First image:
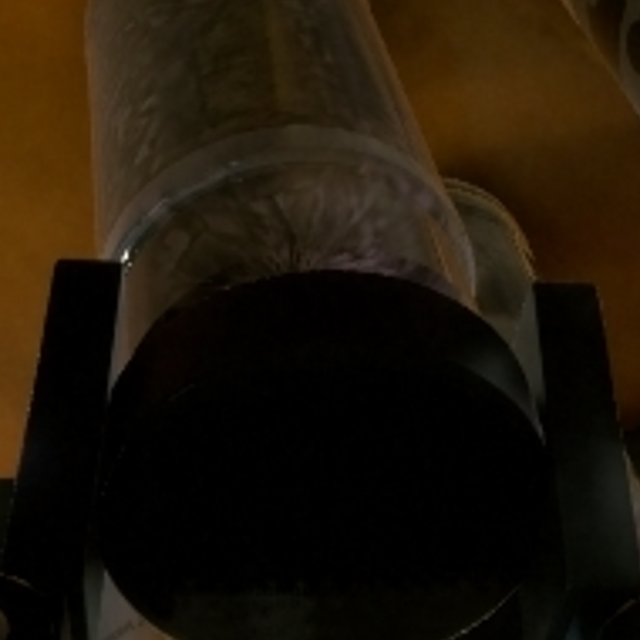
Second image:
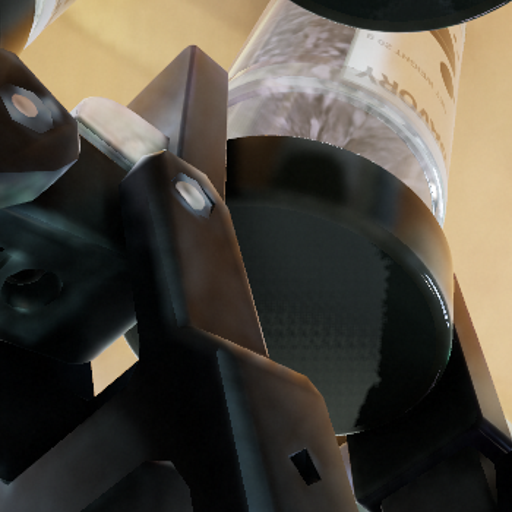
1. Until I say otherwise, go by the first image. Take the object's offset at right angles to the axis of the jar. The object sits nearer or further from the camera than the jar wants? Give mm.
Further, 2.4 mm.
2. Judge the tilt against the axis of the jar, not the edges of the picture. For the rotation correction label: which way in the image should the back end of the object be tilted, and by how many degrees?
Right, 5°
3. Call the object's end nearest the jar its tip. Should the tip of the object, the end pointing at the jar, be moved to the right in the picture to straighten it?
No
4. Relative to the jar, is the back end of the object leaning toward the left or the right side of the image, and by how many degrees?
Toward the left side, 5 degrees
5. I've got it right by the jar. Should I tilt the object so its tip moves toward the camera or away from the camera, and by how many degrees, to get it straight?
Tip toward the camera, 2°
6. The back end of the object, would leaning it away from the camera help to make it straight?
Yes
